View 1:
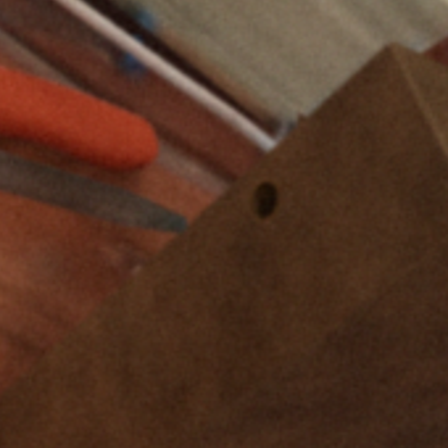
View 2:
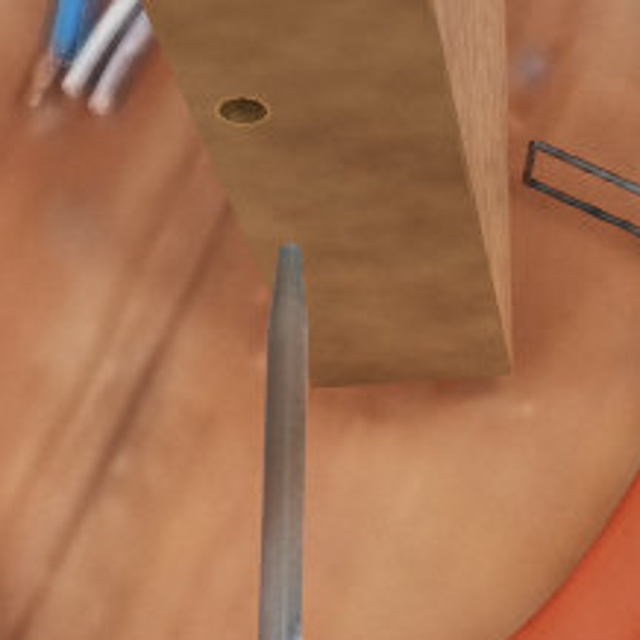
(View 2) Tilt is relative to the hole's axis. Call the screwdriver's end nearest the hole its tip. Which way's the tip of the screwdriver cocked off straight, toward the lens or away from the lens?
Away
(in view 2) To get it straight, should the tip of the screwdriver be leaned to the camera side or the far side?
Lean it 1.5° to the camera side.
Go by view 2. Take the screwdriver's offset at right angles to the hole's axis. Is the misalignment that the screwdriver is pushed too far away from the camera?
Yes
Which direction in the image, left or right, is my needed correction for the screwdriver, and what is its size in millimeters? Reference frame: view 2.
Left, 5.4 mm
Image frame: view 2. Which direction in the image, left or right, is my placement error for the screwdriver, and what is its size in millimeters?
Right, 5.4 mm
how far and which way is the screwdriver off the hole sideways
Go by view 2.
5.4 mm right
